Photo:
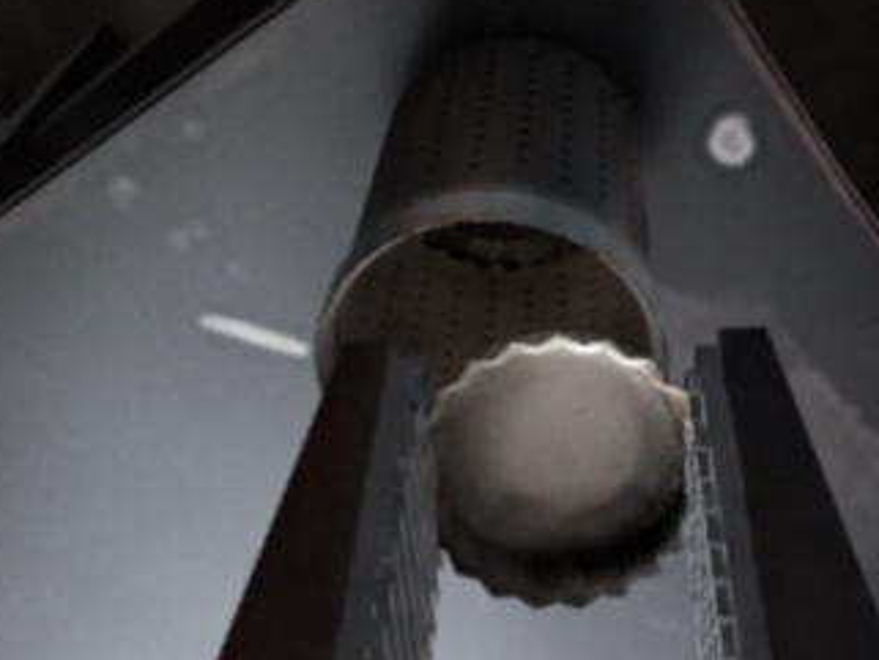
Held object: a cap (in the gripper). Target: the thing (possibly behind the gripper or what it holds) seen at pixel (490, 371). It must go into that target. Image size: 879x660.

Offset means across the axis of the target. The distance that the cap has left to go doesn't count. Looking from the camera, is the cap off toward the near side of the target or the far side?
Near side

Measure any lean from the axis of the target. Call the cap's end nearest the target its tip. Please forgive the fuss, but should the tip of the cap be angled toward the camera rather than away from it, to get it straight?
Yes

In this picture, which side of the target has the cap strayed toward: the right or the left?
It has strayed toward the right.
